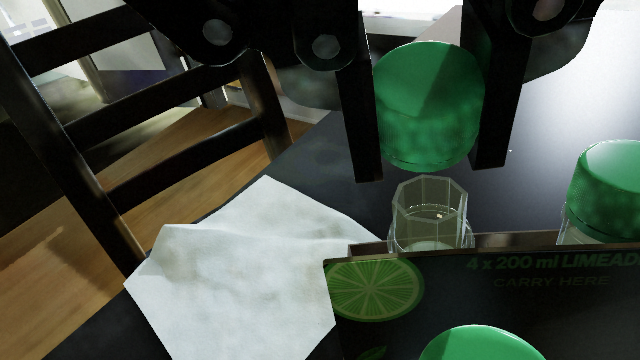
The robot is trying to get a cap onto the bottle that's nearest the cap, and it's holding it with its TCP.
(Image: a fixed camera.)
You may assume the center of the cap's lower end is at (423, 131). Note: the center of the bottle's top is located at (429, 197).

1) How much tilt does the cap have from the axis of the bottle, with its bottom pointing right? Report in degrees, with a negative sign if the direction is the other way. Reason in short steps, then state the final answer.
Bottom at (423, 131)
10 mm back along its center line: (424, 104)
If it were straight, that would be at (422, 95)
The difference has a component of 1.5 px right
At about 4.41 px/mm, that's 1.5 / 4.41 = 0.3 mm
Its top leans asin(0.3 / 10) = 2° that way, so its bottom points left
Answer: -2
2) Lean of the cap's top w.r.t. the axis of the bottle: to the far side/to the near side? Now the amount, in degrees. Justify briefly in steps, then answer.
If it were straight, the cap would be seen about 57° from end-on
It's seen about 39° from end-on
Its top leans 57 - 39 = 18° to the near side, so its bottom points to the far side
Answer: Near side, 18°
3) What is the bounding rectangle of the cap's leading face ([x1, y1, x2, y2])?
[373, 95, 475, 172]
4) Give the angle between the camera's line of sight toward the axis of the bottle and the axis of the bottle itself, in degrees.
48°
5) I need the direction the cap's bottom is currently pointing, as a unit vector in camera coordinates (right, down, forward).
[0.18, 0.54, 0.82]
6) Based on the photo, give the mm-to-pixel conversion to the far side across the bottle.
2.4
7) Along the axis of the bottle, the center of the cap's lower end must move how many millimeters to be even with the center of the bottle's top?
21.2 mm
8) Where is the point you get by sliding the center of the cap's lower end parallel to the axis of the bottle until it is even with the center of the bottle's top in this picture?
(424, 194)
